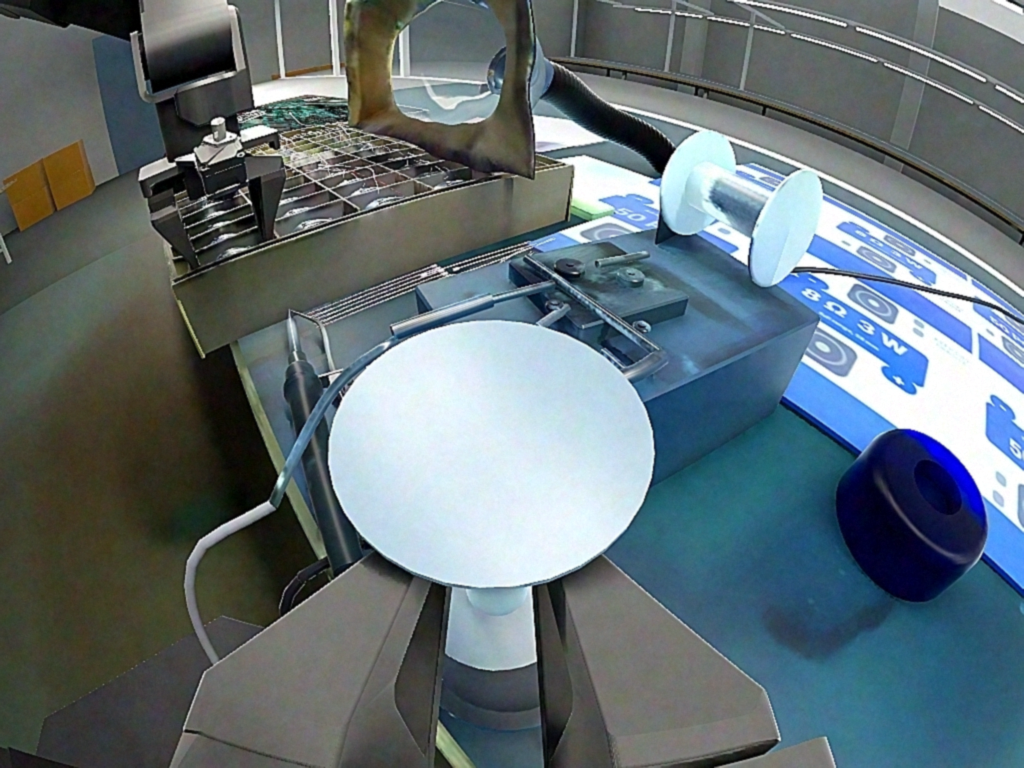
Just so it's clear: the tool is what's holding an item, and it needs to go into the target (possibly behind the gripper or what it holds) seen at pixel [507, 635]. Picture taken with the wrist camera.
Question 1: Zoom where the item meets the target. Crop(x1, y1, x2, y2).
crop(190, 158, 800, 768)
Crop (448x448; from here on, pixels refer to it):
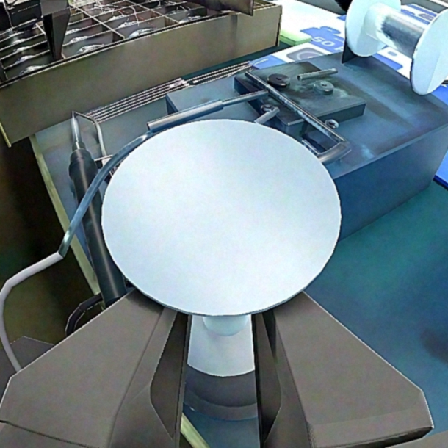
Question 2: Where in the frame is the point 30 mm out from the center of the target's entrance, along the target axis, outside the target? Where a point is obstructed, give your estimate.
(234, 333)
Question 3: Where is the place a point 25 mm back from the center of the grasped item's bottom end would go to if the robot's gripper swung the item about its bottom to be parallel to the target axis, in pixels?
(225, 292)
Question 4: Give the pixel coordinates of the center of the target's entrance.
(233, 350)
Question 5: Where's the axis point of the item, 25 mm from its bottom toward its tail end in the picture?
(225, 297)
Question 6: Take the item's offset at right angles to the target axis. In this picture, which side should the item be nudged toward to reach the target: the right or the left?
It should be nudged toward the right.
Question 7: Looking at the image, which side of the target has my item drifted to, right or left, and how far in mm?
Left, 4.5 mm
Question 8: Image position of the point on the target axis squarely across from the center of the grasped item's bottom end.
(234, 329)
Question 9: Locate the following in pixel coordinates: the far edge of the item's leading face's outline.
(228, 262)
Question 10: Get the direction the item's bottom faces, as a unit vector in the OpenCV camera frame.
[-0.02, 0.68, 0.73]
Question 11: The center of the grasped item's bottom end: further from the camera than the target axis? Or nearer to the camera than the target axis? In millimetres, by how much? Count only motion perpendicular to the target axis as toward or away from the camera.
6.0 mm further
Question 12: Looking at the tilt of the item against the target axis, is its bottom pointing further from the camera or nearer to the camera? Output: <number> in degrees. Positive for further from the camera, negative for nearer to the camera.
+5
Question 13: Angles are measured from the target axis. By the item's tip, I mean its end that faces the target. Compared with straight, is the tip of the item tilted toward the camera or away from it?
The tip is tilted 5° away from the camera.
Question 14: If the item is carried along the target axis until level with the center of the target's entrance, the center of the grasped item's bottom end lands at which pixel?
(225, 340)
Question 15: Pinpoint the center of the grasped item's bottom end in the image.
(225, 316)
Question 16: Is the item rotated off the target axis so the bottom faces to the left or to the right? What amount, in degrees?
0 degrees
